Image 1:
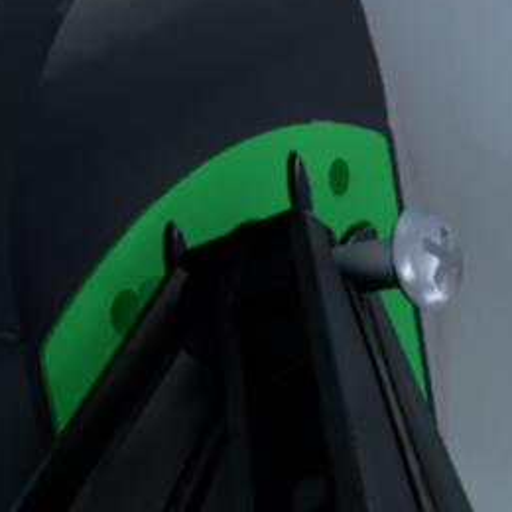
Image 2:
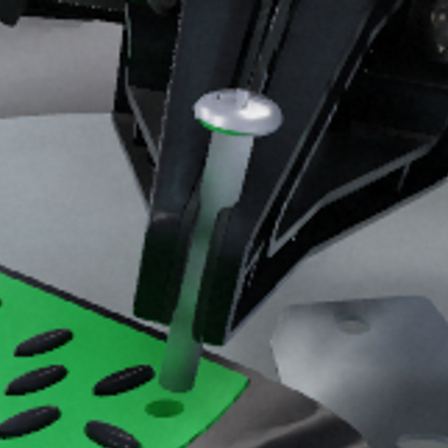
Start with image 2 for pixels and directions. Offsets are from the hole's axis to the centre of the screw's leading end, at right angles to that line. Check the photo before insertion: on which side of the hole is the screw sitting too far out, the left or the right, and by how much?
The right, 1 mm
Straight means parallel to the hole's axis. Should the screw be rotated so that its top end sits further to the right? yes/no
no
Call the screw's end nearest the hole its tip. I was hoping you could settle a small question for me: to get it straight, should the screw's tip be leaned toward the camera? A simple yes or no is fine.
Yes
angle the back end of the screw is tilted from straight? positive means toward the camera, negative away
+7°
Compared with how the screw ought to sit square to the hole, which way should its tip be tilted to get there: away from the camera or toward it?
Toward it
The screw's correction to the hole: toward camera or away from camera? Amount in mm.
Away from camera, 1 mm.
